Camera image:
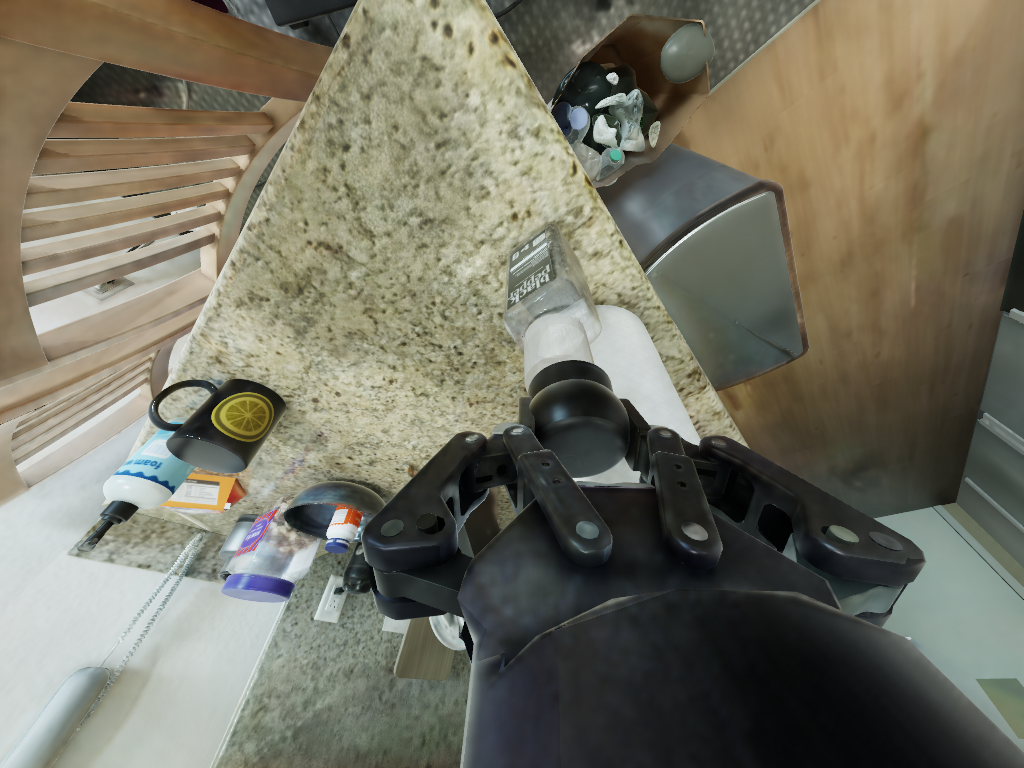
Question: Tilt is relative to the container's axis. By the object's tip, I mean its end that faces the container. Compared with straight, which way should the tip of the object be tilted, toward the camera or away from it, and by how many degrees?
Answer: Toward the camera, 4°

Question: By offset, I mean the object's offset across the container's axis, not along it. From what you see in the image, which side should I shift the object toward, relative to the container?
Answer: The left

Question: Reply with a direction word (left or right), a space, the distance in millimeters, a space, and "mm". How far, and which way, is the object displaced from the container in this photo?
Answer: right 4 mm

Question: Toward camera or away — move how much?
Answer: 4 mm toward the camera.

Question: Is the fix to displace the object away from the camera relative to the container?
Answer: No

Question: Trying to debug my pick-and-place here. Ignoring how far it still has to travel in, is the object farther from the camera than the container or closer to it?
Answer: Farther
